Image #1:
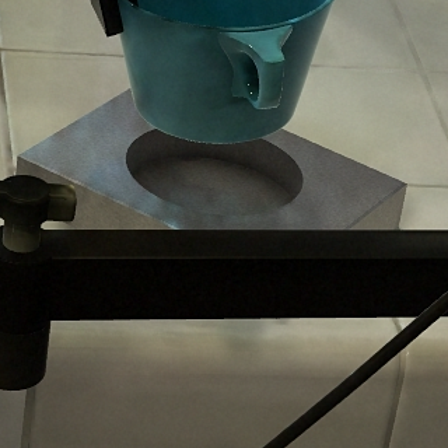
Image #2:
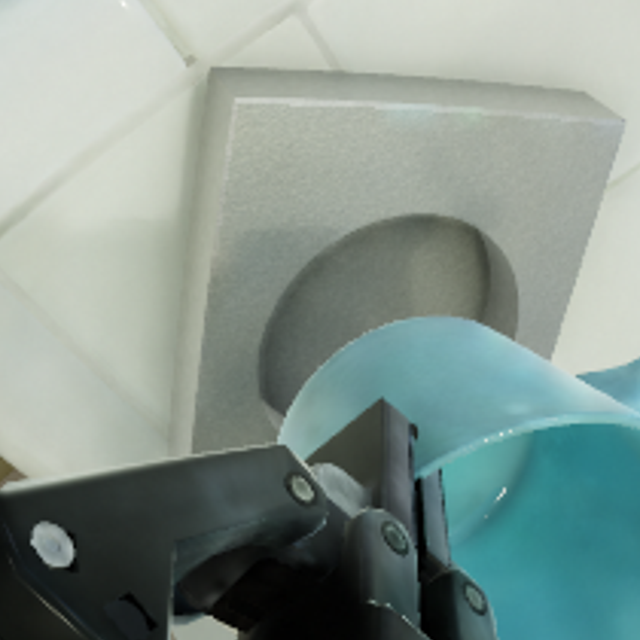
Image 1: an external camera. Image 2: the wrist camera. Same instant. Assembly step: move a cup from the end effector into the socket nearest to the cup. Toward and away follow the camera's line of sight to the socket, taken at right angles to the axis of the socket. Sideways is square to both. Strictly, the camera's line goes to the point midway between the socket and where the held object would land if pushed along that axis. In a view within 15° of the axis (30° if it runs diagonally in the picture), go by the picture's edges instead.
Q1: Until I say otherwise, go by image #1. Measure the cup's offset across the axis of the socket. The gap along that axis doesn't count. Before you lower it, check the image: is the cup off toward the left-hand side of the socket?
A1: Yes

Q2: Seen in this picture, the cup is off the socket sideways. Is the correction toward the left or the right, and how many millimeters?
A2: Toward the right, 4.1 mm

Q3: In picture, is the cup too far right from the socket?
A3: No

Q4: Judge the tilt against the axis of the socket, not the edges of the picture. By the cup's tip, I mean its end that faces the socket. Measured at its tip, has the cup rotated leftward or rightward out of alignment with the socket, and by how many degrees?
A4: Rightward, 5°

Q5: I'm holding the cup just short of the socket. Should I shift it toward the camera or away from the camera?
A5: I should shift it away from the camera.

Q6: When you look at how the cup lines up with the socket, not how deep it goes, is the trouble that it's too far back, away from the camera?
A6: No
